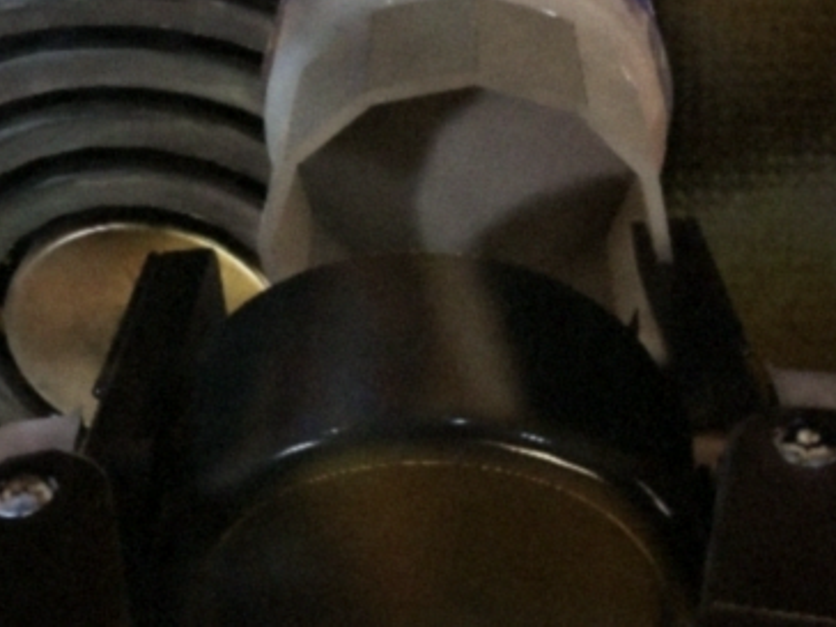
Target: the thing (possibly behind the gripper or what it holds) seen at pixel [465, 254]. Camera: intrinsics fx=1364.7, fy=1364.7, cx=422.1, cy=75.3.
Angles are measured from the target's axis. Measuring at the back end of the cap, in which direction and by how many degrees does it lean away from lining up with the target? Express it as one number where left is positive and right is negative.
-2°
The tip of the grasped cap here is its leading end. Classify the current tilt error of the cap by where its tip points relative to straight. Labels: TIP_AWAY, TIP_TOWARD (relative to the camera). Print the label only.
TIP_TOWARD
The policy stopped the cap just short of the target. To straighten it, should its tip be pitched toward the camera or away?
Its tip should be pitched away from the camera.
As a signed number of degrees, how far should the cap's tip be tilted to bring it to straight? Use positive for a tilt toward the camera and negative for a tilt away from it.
-3°
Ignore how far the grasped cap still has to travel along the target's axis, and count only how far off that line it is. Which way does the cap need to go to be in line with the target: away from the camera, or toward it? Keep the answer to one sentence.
It needs to go toward the camera.
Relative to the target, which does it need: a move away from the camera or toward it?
toward
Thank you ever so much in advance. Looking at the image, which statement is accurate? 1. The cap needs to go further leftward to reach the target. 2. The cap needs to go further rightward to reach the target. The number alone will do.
2
